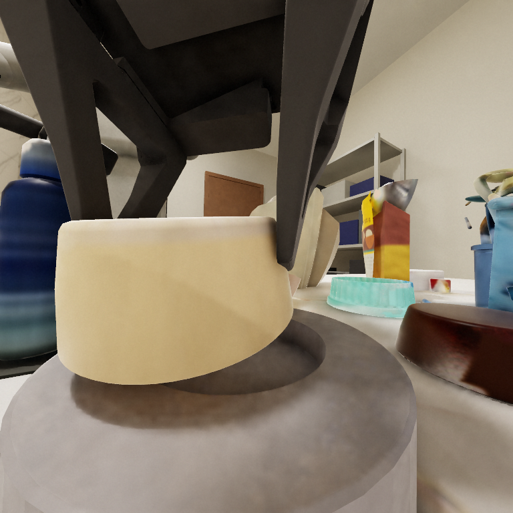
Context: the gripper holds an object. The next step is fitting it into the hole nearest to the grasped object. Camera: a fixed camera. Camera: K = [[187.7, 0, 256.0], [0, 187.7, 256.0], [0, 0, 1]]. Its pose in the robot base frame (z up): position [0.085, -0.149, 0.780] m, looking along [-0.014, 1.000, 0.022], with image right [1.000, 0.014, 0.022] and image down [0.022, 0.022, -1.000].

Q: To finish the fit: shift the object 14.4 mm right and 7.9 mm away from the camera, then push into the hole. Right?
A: No. Swing the object's rear end 5° right and 11° away from the camera, pivoting on its bottom. Then make that move, and slide it straight in.

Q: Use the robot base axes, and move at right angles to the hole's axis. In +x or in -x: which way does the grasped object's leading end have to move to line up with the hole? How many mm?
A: +x, 12.3 mm

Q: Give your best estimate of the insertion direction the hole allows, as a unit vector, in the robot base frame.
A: [0.00, 0.00, -1.00]

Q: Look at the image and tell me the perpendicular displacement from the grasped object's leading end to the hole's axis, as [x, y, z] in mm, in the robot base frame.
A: [12.3, 10.8, 0.0]
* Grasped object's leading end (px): (194, 303)
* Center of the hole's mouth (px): (234, 334)
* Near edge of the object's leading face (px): (174, 385)
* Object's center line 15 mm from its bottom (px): (190, 260)
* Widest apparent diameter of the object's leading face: 240 px
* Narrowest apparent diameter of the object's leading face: 101 px
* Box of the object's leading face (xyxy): [58, 276, 293, 386]
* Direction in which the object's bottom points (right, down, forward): [0.03, 0.98, 0.19]

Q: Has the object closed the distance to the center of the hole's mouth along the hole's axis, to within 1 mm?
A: No
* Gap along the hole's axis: 14.0 mm
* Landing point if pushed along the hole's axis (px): (193, 345)
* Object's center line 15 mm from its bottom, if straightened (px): (196, 259)
